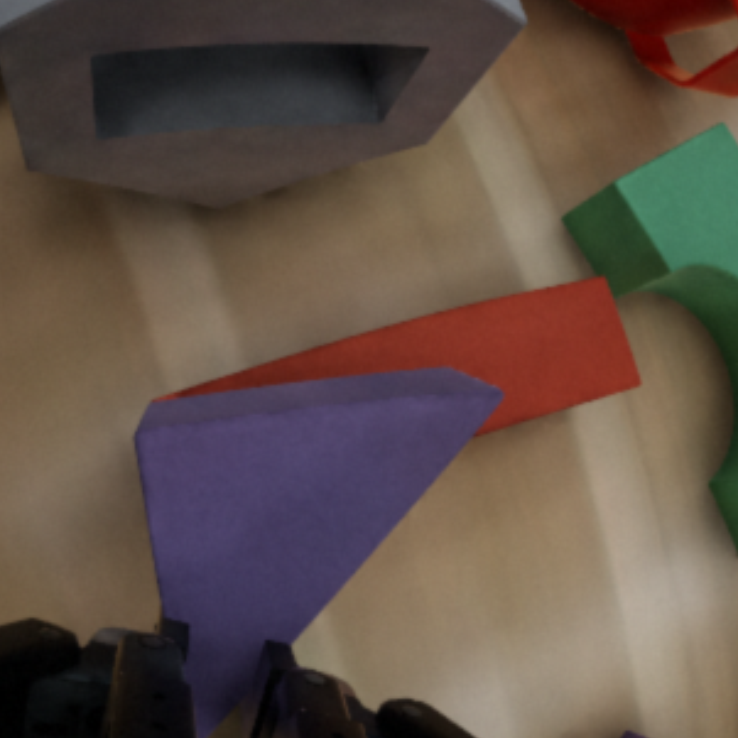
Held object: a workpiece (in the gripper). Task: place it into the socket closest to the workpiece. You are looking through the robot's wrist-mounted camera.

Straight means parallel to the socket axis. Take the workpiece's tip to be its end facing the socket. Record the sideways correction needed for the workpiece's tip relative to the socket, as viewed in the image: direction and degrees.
Left, 2°

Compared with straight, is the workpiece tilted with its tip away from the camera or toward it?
It's tilted with its tip toward the camera.
